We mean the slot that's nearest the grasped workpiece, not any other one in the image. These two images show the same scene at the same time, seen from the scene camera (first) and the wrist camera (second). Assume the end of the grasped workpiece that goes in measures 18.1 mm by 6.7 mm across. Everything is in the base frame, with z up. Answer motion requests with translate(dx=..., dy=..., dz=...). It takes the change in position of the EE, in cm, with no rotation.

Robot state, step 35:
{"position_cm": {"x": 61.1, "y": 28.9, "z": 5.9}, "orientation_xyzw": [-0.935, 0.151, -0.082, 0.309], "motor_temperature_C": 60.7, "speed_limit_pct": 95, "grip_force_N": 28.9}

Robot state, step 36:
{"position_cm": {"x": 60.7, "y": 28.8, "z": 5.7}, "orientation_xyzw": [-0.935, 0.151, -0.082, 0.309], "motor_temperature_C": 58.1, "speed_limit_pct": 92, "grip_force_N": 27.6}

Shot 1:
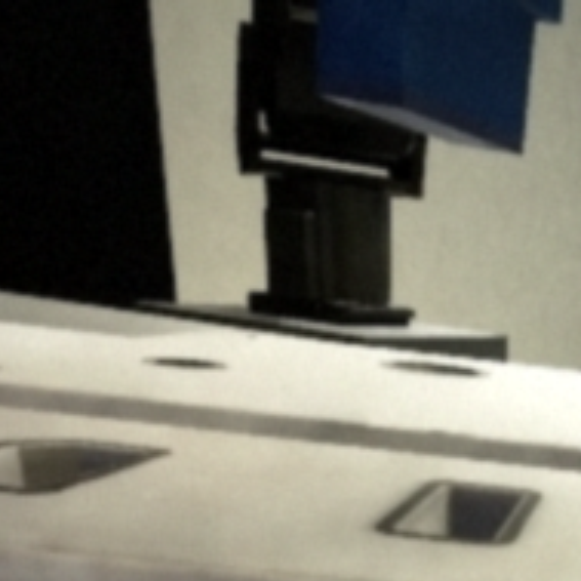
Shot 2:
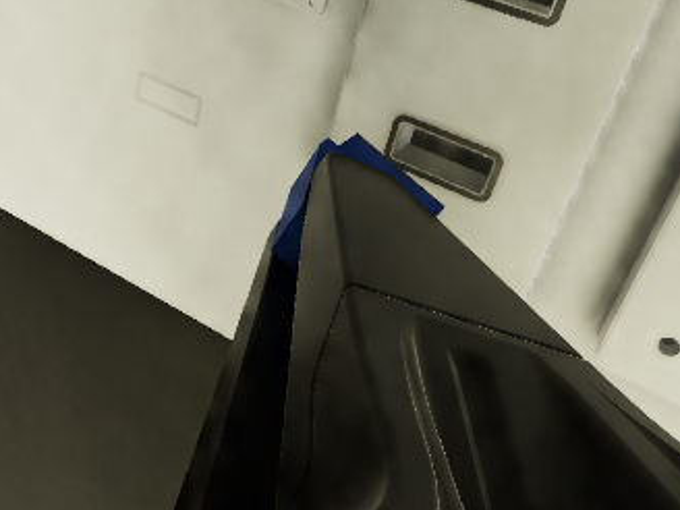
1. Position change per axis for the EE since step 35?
{"x": -0.4, "y": -0.1, "z": -0.2}
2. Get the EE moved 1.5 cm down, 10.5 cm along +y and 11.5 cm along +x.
translate(dx=11.5, dy=10.5, dz=-1.5)
